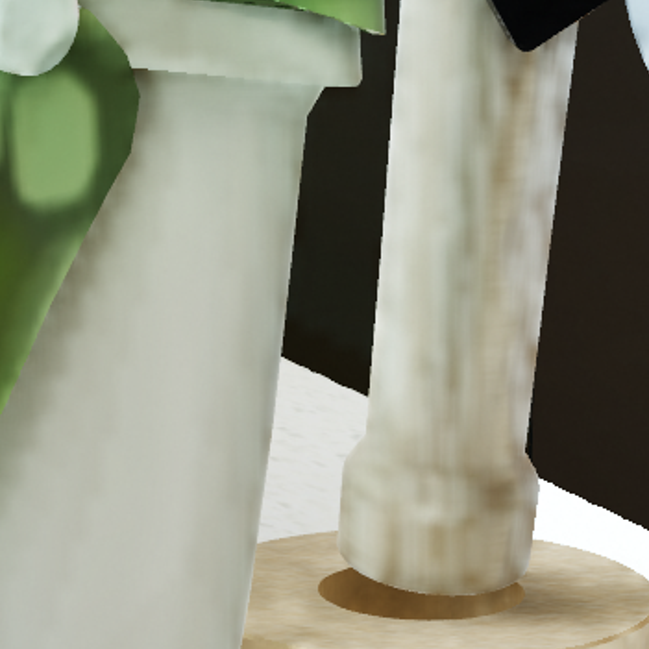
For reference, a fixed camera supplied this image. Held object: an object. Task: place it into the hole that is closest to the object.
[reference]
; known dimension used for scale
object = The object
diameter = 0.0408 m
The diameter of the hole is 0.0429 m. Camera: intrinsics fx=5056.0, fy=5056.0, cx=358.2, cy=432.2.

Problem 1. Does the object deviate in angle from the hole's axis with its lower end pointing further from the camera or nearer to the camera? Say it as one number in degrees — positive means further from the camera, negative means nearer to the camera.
7
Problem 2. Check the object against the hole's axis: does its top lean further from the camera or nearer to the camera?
Nearer
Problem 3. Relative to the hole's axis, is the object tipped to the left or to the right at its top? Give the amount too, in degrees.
Right, 4 degrees
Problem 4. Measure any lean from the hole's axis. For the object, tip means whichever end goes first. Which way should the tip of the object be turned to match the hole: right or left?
Right
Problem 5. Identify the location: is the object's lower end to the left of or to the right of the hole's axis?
Right
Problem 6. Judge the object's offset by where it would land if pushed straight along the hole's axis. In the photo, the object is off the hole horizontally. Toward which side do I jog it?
The left side
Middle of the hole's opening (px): [421, 590]
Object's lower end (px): [432, 559]
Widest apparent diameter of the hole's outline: 207 px
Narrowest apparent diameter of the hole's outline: 59 px
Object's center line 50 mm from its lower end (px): [456, 328]
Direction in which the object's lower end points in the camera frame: [-0.09, 0.93, 0.37]
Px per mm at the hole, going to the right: 4.9
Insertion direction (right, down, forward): [-0.02, 0.97, 0.25]
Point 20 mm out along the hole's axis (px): [423, 495]
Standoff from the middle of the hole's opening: 6.5 mm
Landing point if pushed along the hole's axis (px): [431, 589]
